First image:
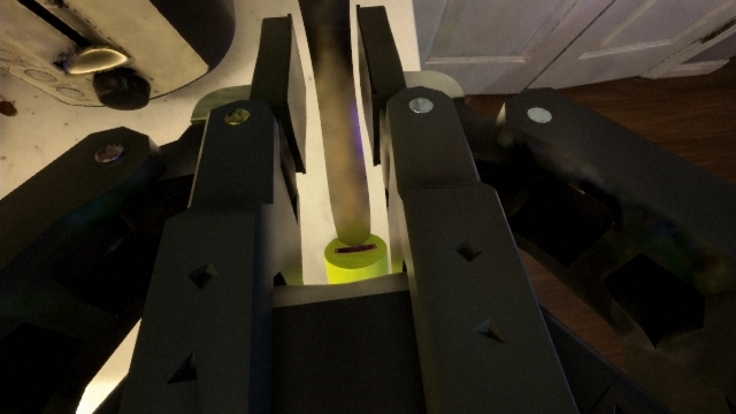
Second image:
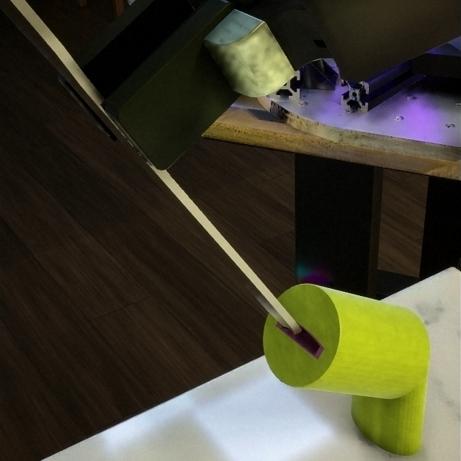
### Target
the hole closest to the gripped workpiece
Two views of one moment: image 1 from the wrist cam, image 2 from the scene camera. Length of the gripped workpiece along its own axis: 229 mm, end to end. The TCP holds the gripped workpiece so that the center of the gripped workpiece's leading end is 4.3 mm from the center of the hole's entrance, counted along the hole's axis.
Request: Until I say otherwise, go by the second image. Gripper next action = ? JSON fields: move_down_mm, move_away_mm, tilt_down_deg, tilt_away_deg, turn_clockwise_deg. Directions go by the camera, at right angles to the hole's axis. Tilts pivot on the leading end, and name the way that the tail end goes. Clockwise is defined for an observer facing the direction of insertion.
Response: {"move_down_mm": 1.6, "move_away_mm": 0.5, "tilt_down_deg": 23, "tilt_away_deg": 11, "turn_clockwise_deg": 0}
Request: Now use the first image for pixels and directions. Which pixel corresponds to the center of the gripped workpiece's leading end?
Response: x=355, y=244
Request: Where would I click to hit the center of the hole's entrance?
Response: x=355, y=249
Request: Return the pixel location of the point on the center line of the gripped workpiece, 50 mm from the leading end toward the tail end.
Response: x=347, y=181
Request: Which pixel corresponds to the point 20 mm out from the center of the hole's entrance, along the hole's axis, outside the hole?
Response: x=351, y=216
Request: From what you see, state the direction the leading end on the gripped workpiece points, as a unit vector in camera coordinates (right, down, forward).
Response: [0.04, 0.60, 0.80]
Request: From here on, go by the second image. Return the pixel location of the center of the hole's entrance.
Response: x=299, y=334
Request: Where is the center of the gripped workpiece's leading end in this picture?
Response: x=293, y=328
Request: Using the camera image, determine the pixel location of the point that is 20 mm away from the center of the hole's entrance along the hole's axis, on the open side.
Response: x=257, y=326
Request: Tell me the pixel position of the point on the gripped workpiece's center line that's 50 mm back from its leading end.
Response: x=219, y=243
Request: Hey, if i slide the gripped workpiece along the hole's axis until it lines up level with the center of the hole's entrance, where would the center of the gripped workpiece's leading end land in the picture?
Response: x=301, y=330
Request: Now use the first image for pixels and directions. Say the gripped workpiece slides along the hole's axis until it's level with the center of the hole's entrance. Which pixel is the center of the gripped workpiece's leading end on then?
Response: x=356, y=250
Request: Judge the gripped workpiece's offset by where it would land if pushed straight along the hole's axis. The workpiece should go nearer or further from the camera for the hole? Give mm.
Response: Further, 1.7 mm.
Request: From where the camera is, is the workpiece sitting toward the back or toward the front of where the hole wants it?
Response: front
